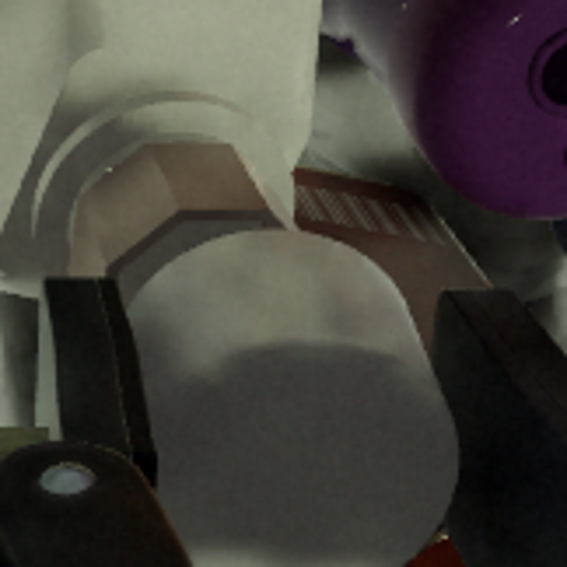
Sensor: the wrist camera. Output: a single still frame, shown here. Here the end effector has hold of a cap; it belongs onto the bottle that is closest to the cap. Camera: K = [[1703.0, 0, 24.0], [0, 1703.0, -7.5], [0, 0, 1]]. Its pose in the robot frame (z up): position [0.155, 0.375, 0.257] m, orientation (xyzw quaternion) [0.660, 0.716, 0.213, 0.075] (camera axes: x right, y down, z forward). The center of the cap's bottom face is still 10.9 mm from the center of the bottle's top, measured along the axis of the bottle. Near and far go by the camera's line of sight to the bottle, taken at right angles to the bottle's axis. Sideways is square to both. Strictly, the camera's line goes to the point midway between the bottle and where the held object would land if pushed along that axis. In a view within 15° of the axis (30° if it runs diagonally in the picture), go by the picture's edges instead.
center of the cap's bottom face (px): (263, 363)
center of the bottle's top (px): (208, 307)
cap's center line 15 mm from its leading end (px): (290, 459)
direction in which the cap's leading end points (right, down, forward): [-0.03, -0.37, 0.93]
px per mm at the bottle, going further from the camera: 7.7
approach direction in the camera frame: [-0.17, -0.40, 0.90]
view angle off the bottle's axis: 38.1 degrees
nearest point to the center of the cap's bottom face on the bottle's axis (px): (238, 370)
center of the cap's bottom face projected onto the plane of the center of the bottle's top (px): (231, 300)
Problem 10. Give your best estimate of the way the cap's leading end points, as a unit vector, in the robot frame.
[0.02, 0.14, -0.99]
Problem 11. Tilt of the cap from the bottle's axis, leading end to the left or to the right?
right
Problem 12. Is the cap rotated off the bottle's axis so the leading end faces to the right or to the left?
right
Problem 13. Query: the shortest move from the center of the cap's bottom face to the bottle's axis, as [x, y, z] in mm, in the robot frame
[0.8, -2.4, 0.0]
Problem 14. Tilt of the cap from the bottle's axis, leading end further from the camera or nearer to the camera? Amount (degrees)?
further, 5.5 degrees
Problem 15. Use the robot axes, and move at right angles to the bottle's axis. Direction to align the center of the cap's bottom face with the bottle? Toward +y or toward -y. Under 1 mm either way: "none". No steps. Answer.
-y
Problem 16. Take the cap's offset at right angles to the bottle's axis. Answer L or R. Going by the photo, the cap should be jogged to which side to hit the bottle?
L
